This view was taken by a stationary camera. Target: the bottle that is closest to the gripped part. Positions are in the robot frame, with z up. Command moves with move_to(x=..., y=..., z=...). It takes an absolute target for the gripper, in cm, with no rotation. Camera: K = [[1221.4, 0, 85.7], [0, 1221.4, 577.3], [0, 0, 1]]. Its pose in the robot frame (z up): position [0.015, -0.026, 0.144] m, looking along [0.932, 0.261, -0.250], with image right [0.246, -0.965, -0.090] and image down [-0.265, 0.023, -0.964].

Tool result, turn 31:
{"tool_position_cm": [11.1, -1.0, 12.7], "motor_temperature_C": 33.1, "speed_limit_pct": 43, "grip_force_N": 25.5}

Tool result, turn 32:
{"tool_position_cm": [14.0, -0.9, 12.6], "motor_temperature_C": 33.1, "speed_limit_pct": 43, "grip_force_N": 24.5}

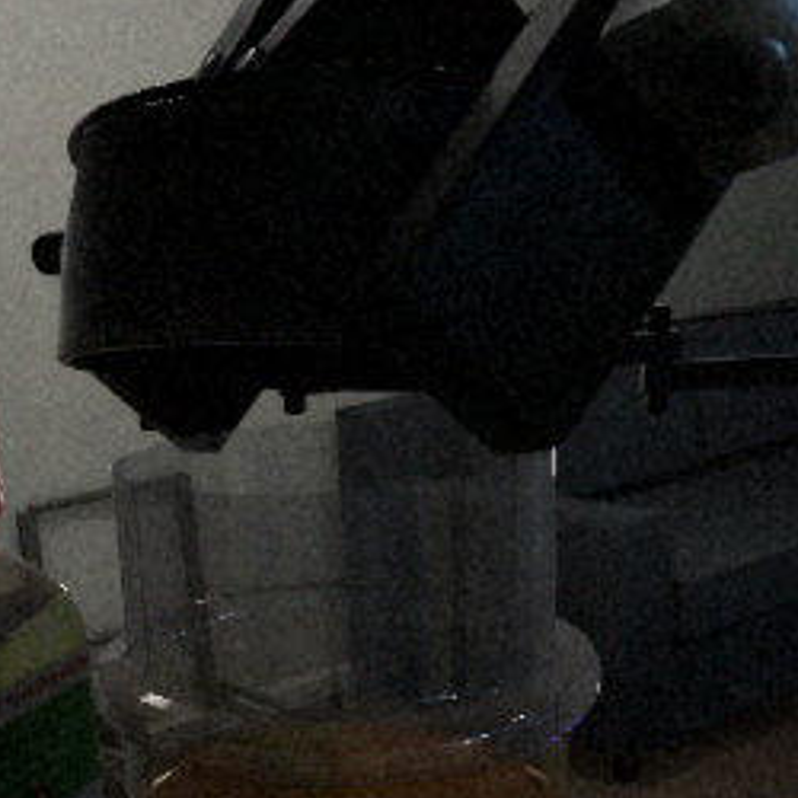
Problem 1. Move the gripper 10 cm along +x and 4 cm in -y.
move_to(x=24.0, y=-4.9, z=12.6)

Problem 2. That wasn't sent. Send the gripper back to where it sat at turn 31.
move_to(x=11.1, y=-1.0, z=12.7)

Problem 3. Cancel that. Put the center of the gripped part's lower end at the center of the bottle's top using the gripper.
move_to(x=14.0, y=-0.9, z=9.7)
